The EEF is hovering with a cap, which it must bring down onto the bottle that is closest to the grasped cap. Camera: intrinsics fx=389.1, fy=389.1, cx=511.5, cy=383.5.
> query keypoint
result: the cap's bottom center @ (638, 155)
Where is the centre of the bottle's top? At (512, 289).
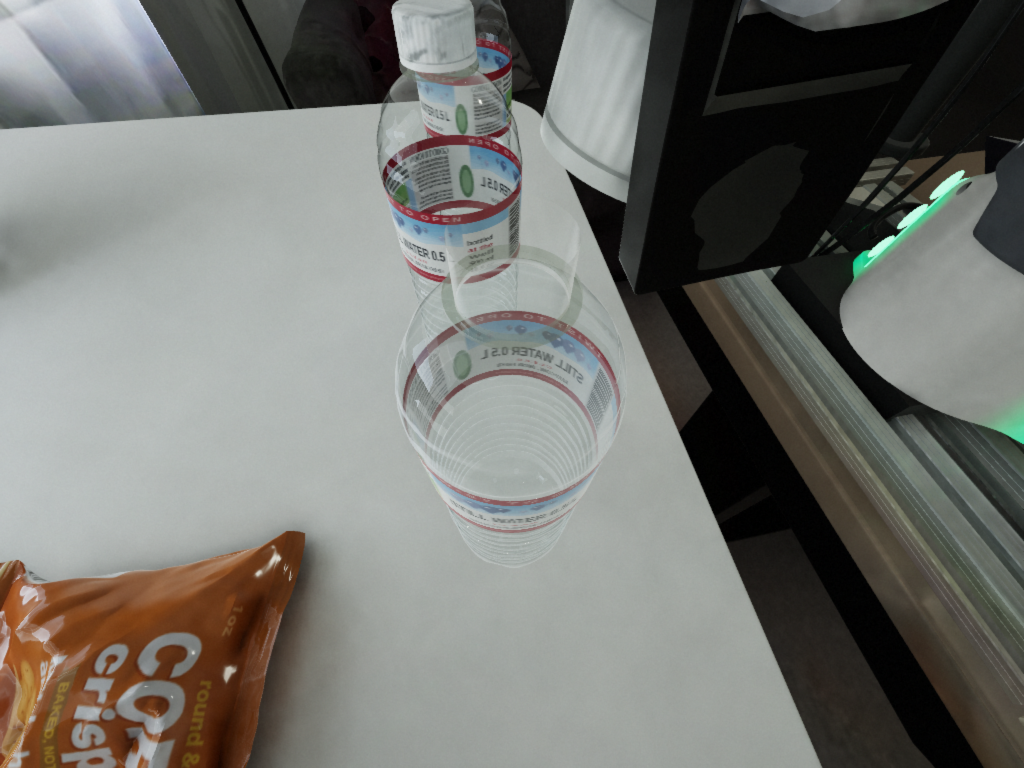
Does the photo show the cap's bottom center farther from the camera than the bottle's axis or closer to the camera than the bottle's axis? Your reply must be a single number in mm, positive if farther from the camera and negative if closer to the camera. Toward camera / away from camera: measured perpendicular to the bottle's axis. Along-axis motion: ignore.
-1.8
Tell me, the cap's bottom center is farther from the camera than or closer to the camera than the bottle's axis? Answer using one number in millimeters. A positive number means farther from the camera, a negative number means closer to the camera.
-1.8
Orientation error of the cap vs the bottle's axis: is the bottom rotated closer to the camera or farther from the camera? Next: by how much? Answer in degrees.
closer, 4.2°
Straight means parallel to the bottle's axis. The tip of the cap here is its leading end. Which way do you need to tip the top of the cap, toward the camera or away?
toward
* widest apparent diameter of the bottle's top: 143 px
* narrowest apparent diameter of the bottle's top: 102 px
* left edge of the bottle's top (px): (442, 281)
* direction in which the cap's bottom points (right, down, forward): [-0.21, 0.56, 0.80]
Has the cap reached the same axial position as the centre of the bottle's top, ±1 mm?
no
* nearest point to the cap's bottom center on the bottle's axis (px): (513, 138)
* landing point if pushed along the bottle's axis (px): (597, 305)
